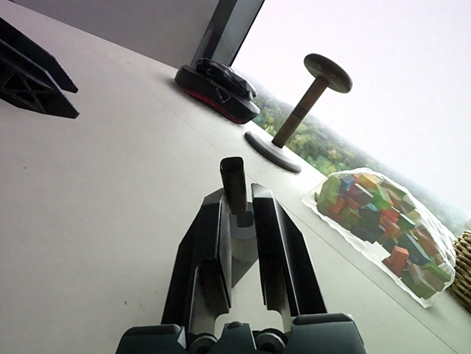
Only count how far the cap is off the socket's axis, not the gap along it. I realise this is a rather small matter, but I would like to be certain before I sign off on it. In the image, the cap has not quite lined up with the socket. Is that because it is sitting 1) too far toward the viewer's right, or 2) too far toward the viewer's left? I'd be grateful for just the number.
2
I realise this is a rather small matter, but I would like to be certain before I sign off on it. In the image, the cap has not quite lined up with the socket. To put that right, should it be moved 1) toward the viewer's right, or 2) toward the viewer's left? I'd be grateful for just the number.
1
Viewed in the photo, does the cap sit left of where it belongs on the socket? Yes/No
Yes
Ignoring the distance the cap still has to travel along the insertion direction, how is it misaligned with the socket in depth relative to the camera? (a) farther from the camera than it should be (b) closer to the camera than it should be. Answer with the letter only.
b
